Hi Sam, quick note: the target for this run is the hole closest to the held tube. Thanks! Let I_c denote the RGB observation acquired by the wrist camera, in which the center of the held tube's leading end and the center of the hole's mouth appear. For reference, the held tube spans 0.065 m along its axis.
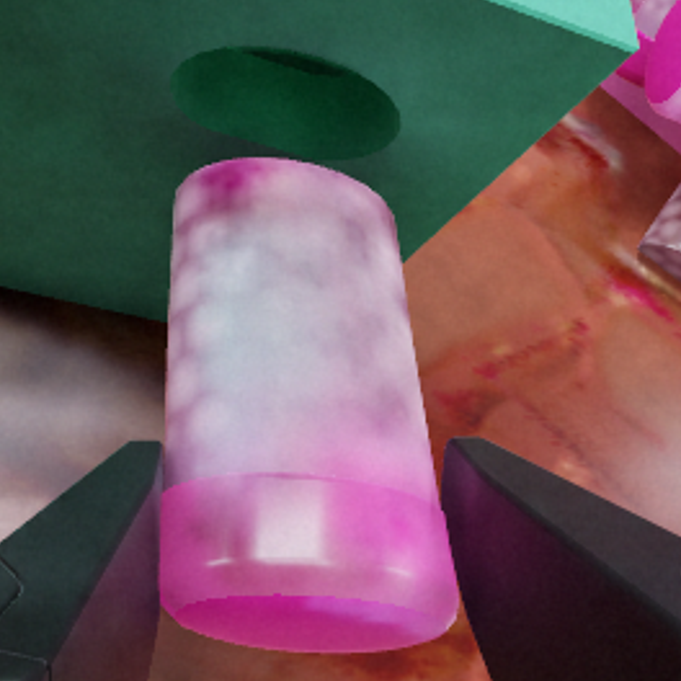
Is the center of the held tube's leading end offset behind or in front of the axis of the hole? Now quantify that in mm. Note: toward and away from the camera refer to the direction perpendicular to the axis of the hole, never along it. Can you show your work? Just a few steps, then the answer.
Leading end at (290, 205), hole at (290, 104)
Gap along the axis ≈ 11.9 mm
Pushed straight in, it lands at (291, 143)
Its miss has a component of 39.5 px away from the viewer
Scale that way ≈ 4.28 px/mm
Offset = 39.5 / 4.28 = 9.2 mm
Final answer: behind, 9.2 mm
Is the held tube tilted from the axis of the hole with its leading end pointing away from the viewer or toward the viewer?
away
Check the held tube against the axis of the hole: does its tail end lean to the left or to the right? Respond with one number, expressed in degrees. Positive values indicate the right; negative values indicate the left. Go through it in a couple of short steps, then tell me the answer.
Leading end at (290, 205)
50 mm back along its center line: (309, 512)
If it were straight, that would be at (281, 526)
The difference has a component of 27.0 px to the right
At about 7.98 px/mm, that's 27.0 / 7.98 = 3.4 mm
Its tail end leans asin(3.4 / 50) = 4° that way, so its leading end points to the left
Final answer: 4
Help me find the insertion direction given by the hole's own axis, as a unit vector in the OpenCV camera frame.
[0.06, -0.89, 0.45]
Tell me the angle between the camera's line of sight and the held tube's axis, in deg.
48°
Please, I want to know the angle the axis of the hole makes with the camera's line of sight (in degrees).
49°
